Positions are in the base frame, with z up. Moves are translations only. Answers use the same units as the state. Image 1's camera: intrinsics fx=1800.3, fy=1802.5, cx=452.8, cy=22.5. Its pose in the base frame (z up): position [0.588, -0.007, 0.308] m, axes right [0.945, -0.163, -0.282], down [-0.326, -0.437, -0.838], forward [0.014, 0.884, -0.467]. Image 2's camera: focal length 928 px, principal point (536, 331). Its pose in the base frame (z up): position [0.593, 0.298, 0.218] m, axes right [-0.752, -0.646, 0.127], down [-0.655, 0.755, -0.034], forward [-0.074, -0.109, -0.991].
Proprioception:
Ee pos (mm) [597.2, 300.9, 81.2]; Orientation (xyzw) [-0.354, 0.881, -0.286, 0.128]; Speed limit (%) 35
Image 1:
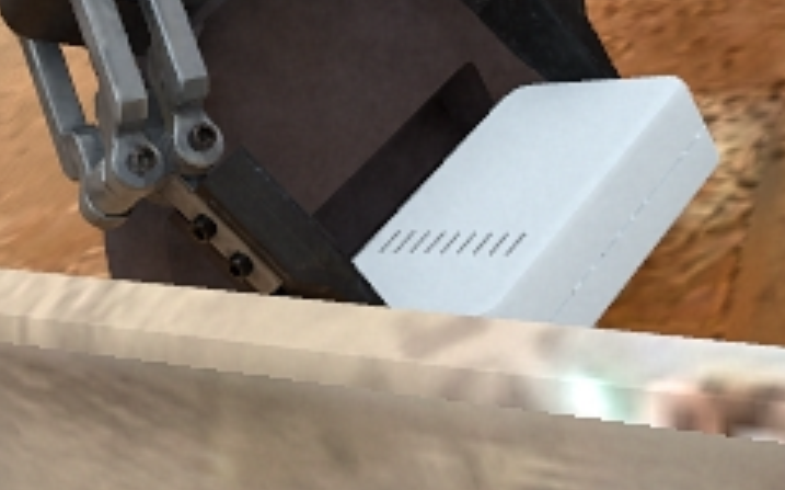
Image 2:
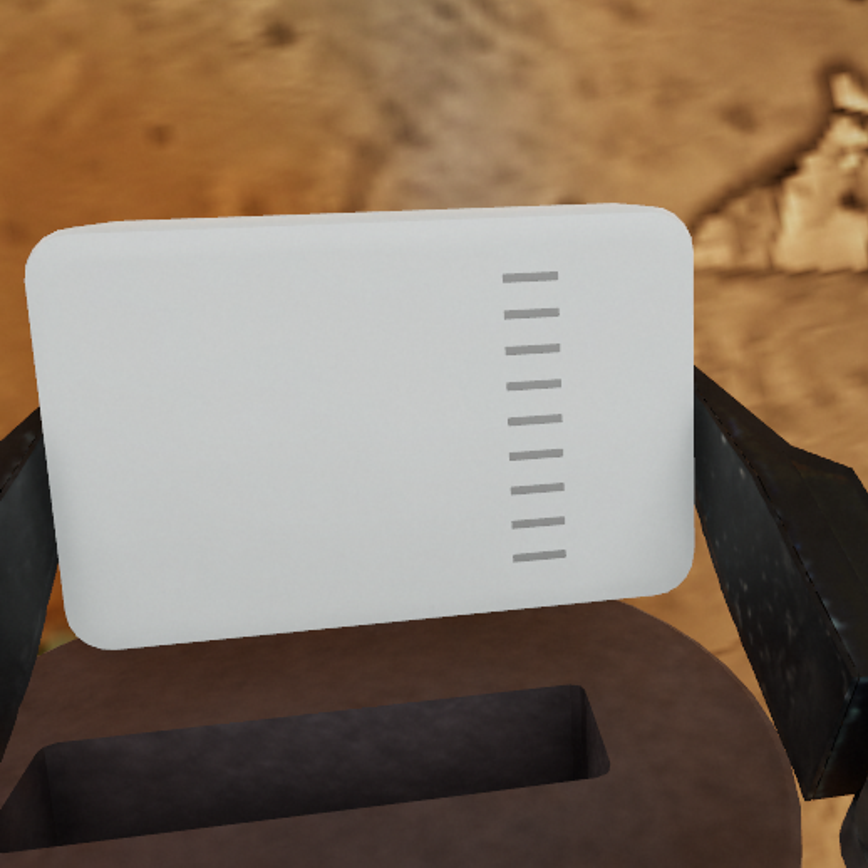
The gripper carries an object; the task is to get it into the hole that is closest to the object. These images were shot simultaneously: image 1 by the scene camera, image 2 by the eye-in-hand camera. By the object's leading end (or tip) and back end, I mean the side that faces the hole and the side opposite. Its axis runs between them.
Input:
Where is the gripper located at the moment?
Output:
[597.2, 300.9, 81.2]
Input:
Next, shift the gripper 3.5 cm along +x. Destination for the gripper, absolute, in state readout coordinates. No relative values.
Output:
[632.2, 300.9, 81.2]
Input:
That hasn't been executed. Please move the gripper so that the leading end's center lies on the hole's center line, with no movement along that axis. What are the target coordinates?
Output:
[606.5, 310.0, 81.3]
